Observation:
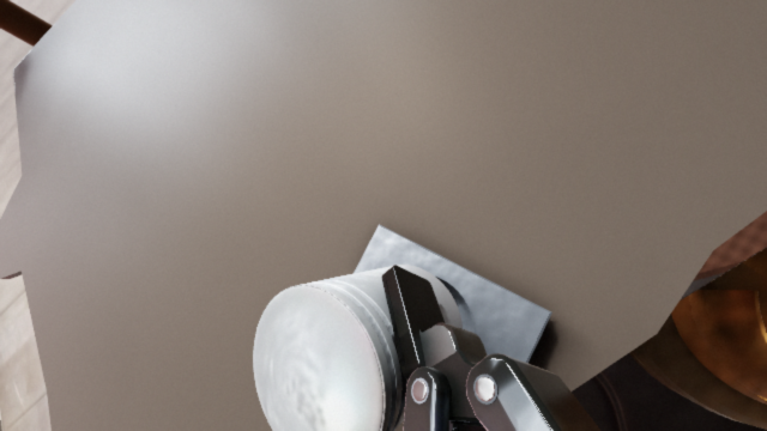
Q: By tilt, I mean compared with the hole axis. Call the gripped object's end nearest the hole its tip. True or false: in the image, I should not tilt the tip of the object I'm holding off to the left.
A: False

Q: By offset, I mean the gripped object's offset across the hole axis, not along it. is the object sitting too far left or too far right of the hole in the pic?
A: too far left

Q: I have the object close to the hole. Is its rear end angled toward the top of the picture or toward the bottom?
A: Bottom

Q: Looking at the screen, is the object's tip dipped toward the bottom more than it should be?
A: No

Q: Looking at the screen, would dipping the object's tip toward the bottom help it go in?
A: Yes

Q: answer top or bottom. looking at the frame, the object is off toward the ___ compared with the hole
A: top

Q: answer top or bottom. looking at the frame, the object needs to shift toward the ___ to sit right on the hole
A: bottom

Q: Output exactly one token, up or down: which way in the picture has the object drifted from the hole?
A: up
